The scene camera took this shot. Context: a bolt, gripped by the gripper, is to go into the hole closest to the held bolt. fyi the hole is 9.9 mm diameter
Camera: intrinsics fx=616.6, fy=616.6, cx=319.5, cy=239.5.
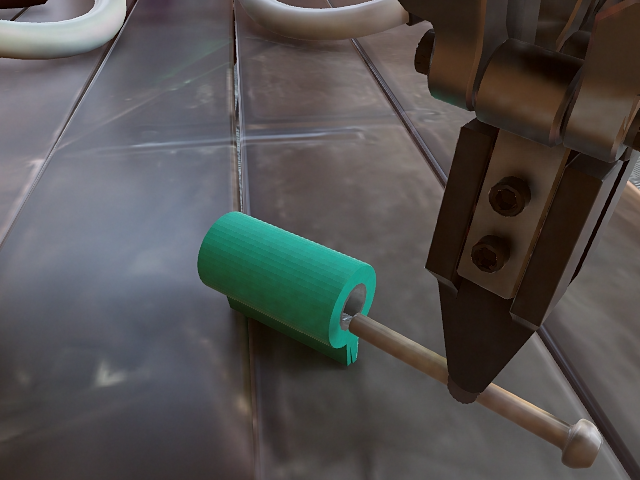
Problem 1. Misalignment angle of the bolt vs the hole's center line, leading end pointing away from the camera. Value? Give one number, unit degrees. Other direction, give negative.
-1

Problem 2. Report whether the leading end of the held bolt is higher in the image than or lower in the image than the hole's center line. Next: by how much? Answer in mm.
3.1 mm lower

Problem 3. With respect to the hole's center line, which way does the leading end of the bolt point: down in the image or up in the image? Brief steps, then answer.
Leading end at (353, 321)
50 mm back along its center line: (574, 441)
If it were straight, that would be at (580, 426)
The difference has a component of 16.3 px down in the image
At about 5.37 px/mm, that's 16.3 / 5.37 = 3.0 mm
Its rear end leans asin(3.0 / 50) = 3° that way, so its leading end points up in the image
Answer: Up

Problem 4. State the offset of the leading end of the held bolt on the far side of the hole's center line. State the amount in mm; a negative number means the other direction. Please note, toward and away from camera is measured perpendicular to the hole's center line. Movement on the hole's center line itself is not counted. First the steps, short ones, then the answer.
Leading end at (353, 321), hole at (353, 306)
Gap along the axis ≈ 3.8 mm
Pushed straight in, it lands at (339, 315)
Its miss has a component of 9.2 px closer to the camera
Scale that way ≈ 1.66 px/mm
Offset = 9.2 / 1.66 = 5.5 mm
Answer: -5.5
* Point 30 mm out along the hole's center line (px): (472, 360)
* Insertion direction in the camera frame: [-0.82, -0.33, 0.46]
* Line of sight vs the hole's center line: 68 deg
